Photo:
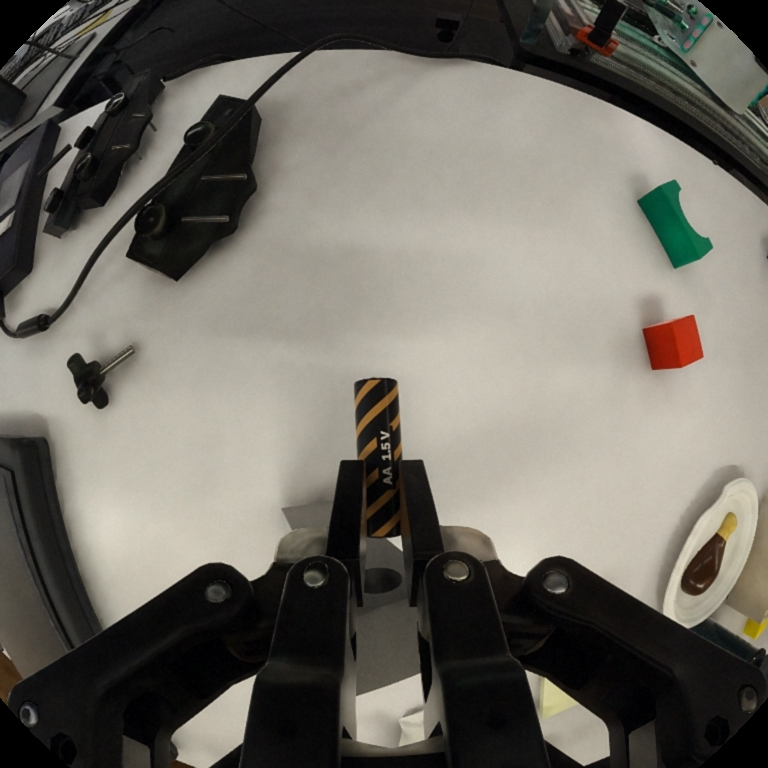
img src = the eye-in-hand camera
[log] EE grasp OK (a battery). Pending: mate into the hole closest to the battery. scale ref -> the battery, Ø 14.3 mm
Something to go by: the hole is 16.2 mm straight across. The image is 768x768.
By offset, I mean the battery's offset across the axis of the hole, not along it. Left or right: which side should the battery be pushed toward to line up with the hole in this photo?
left

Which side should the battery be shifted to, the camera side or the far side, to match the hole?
The camera side, 4.8 mm.

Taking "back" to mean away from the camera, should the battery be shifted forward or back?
forward

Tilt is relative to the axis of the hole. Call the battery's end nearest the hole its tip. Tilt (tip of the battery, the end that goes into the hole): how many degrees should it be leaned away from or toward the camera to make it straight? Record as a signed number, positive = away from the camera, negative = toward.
11°
